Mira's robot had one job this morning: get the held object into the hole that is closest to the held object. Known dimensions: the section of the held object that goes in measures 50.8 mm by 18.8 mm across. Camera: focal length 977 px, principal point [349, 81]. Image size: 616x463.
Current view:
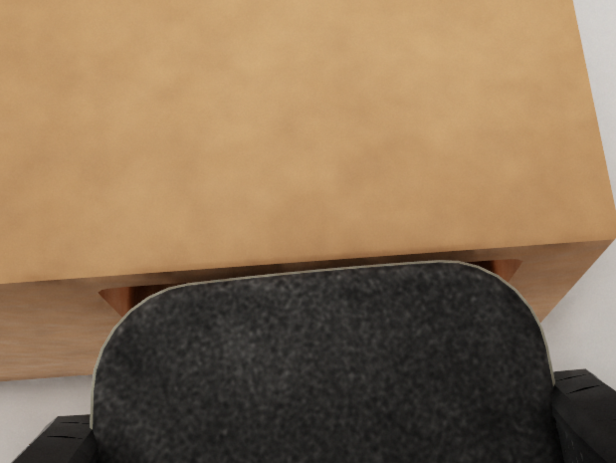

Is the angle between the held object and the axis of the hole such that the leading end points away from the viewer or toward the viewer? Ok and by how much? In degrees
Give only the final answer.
Away, 3.7°
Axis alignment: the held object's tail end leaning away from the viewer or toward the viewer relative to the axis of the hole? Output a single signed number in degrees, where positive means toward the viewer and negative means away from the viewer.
3.7
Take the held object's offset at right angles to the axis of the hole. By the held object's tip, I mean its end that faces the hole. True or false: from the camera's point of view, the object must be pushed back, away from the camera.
True
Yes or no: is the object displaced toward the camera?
Yes
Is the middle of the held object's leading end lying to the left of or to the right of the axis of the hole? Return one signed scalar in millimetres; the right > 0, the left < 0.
0
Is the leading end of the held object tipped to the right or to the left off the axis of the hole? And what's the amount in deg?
Left, 1.3°
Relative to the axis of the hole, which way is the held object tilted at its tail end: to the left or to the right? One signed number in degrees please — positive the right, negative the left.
1.3
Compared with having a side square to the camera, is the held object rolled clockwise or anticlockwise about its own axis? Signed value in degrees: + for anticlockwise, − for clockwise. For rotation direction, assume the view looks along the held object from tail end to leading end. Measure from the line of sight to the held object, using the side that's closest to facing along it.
-0.4
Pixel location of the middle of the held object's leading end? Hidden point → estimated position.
[315, 290]
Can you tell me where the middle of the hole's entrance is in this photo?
[313, 293]
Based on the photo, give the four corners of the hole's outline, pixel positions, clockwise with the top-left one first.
[95, 289], [525, 257], [499, 297], [128, 325]
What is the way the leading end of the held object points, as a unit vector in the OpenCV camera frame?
[-0.10, -0.87, 0.49]
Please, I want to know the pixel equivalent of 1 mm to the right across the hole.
7.5
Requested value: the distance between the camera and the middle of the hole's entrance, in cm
13.3 cm
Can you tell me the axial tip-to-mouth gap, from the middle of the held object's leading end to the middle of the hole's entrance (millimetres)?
2 mm
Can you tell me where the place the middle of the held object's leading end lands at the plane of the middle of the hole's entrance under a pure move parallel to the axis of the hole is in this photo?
[314, 276]
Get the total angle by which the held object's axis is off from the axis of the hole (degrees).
3.9°
